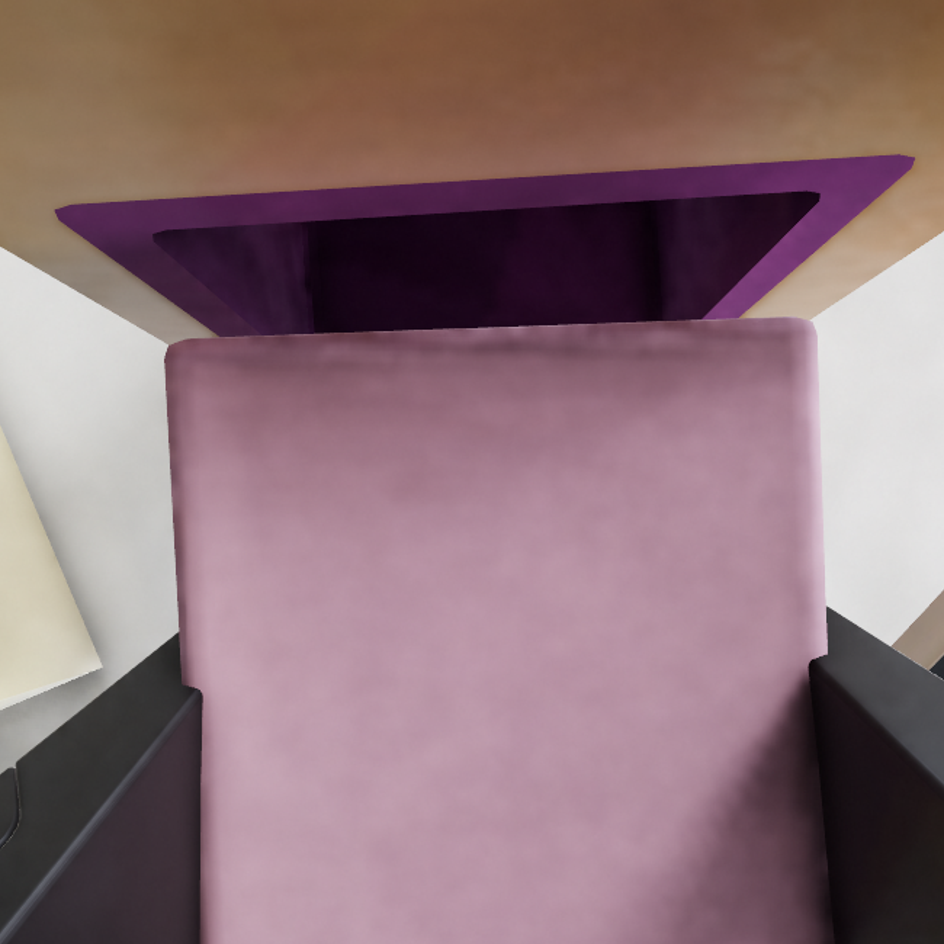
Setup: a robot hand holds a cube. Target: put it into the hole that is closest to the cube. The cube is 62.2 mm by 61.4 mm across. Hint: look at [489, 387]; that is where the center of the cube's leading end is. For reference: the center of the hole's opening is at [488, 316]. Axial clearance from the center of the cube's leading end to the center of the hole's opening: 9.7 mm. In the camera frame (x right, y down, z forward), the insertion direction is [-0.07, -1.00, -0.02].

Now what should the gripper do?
Shift the cube 0.7 mm further from the camera. Then push it straight in.

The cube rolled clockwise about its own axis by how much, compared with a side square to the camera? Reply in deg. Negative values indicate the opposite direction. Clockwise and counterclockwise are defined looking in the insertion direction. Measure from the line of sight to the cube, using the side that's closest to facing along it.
+1.0

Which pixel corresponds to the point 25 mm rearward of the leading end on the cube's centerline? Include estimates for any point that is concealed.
[497, 572]

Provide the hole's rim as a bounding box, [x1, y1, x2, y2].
[141, 189, 830, 381]

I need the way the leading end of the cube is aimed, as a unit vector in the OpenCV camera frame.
[-0.04, -1.00, -0.03]

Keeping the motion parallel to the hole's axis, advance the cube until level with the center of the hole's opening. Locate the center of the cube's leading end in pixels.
[485, 315]

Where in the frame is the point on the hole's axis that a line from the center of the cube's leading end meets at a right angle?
[493, 388]
